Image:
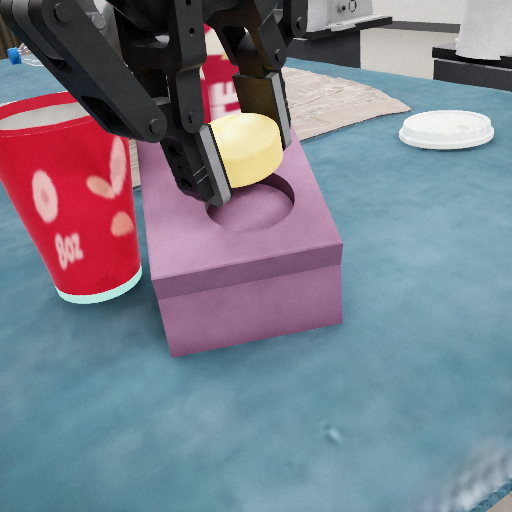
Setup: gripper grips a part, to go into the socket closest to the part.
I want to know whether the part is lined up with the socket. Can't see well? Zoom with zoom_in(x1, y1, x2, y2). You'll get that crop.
zoom_in(150, 120, 330, 300)
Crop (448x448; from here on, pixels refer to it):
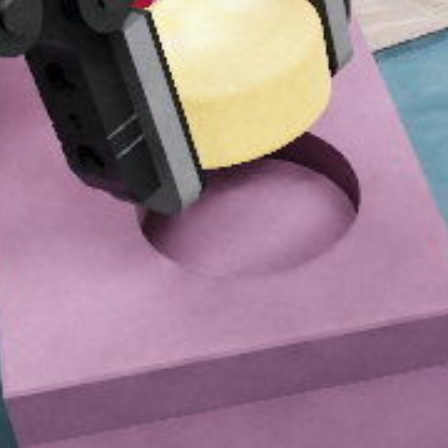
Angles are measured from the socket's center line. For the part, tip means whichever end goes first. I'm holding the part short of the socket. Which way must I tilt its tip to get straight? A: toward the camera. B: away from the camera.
B
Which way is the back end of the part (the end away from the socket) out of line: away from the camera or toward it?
Away from the camera
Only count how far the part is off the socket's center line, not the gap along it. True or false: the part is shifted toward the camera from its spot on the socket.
False
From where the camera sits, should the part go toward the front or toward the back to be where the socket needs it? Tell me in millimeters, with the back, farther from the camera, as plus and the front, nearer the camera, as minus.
-2.0 mm
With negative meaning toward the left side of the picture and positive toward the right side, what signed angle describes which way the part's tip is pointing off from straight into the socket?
+7°
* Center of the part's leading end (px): [228, 112]
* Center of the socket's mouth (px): [247, 196]
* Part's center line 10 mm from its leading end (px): [217, 65]
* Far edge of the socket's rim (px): [241, 121]
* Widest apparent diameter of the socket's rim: 226 px
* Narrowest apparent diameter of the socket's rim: 155 px
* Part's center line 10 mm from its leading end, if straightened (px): [224, 69]
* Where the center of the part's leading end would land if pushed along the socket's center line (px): [234, 190]
